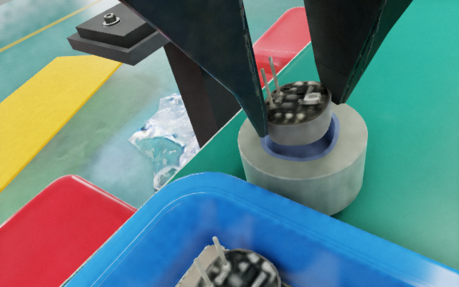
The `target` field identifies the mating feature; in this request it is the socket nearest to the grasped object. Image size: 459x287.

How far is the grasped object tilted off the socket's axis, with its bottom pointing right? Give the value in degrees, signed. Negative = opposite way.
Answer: 6
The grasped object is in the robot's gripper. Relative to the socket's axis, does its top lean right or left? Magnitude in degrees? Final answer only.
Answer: 6° left
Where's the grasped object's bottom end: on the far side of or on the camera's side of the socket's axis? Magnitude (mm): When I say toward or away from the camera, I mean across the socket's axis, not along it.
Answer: 0.6 mm to the camera's side
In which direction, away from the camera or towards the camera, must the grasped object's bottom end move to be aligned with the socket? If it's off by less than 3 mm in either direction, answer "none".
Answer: none
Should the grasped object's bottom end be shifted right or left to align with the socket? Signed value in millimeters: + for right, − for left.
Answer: -0.2
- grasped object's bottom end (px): (299, 123)
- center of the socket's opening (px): (299, 130)
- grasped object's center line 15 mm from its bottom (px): (292, 90)
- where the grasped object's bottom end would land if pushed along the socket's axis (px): (300, 131)
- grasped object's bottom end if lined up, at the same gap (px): (299, 122)
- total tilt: 7°
